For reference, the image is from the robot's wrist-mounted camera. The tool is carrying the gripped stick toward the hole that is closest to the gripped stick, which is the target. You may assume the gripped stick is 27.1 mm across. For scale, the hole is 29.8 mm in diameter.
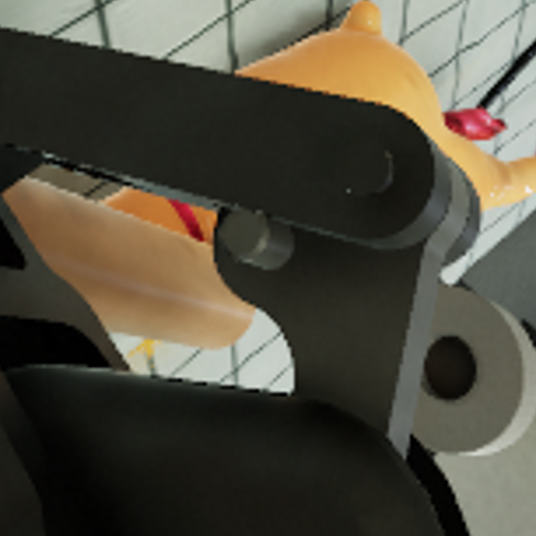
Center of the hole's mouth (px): (444, 365)
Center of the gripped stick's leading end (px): (215, 299)
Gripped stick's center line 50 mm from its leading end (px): (132, 276)
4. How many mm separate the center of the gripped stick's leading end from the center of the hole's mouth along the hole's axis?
Unclear from this far: probably 228 to 284 mm. A closer look would help.
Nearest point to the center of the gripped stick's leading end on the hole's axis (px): (207, 302)
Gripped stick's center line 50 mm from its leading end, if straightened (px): (124, 274)
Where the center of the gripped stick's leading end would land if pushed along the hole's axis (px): (449, 363)
